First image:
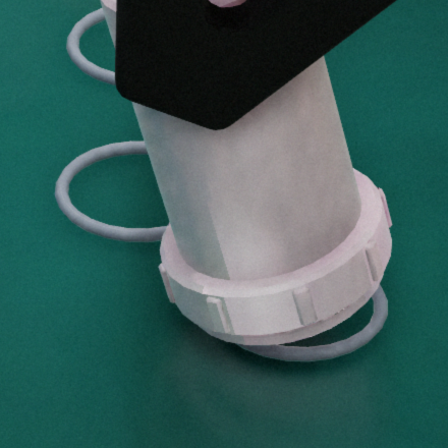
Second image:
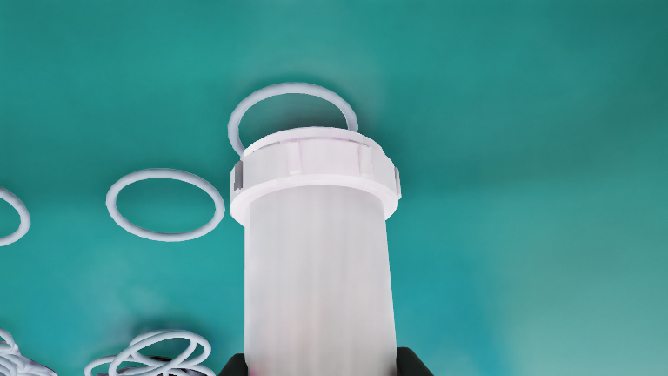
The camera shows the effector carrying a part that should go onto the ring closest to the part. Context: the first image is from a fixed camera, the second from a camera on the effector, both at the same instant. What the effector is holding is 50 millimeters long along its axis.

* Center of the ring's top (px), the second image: [293, 135]
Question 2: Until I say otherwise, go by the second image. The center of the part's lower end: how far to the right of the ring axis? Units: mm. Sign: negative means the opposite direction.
3.3
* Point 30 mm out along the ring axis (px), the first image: [307, 108]
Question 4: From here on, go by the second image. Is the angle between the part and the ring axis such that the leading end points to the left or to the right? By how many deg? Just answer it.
Right, 1°
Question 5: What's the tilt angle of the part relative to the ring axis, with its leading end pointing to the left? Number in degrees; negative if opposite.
-1
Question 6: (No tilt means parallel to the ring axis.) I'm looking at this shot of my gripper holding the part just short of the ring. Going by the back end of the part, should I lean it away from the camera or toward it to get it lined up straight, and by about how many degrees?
Toward the camera, 15°
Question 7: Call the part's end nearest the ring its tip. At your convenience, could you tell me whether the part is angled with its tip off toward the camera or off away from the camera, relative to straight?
Toward
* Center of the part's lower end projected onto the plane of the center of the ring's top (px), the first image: [286, 313]
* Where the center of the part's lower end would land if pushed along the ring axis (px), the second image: [311, 141]
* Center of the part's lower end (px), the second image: [312, 159]
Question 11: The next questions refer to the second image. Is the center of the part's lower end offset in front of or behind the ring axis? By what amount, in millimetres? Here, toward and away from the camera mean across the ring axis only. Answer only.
Behind, 1.9 mm
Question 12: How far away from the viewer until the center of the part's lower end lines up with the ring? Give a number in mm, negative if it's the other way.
-1.9
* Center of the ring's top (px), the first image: [298, 298]
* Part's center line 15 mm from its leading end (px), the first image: [261, 194]
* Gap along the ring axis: 4.6 mm
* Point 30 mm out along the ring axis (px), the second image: [299, 274]
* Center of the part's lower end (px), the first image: [287, 285]
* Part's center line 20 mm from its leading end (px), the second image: [317, 264]
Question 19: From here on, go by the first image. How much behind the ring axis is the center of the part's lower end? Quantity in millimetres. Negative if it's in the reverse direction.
-3.5
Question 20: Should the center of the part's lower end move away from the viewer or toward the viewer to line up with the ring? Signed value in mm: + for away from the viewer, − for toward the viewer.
3.5
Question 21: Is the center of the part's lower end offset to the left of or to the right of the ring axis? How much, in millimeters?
Left, 1.6 mm
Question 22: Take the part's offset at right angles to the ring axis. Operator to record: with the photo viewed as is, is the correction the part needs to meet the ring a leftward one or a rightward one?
Rightward
